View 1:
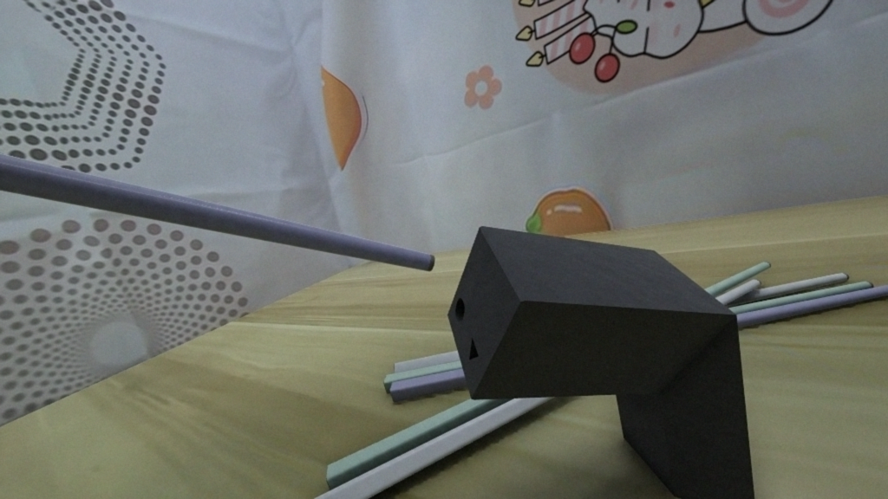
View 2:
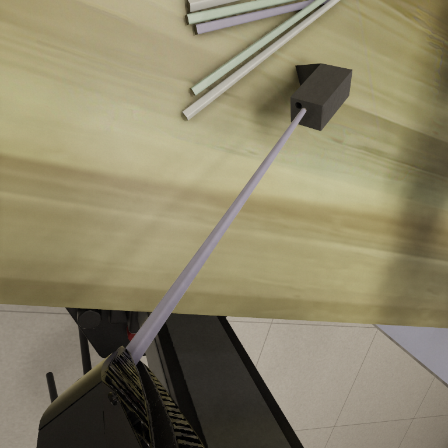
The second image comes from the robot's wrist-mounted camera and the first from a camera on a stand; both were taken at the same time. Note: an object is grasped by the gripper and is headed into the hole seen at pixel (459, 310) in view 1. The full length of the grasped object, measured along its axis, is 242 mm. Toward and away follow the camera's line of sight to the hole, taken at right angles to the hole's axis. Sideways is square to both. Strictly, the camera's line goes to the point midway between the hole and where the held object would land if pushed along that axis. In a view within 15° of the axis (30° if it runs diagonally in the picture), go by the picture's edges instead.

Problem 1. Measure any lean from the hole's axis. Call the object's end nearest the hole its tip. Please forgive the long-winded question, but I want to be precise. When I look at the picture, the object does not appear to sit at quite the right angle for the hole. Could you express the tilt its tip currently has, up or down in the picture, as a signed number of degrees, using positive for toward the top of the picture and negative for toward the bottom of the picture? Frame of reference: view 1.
-5.9°
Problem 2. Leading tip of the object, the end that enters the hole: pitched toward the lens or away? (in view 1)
Away
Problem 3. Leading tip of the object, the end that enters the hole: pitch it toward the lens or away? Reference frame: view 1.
Toward the lens
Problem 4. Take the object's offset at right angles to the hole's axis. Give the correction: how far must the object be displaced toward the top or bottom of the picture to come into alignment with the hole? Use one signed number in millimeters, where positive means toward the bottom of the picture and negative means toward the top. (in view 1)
+11 mm
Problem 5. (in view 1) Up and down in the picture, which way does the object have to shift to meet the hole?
Down
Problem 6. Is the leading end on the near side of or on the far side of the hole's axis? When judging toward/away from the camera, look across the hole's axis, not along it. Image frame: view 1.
near side
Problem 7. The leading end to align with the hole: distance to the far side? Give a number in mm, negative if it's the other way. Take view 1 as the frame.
+3
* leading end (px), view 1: (432, 263)
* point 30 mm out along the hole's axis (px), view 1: (332, 303)
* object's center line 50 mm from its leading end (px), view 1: (179, 210)
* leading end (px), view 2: (304, 109)
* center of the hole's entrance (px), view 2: (298, 105)
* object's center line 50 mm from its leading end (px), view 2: (276, 149)
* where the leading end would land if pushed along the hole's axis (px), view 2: (309, 103)
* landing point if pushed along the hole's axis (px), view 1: (466, 266)
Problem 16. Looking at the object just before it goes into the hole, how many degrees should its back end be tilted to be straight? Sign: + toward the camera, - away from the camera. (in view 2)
-5.0°
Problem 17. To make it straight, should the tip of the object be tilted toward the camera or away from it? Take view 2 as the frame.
The tip should be tilted 5.0° toward the camera.
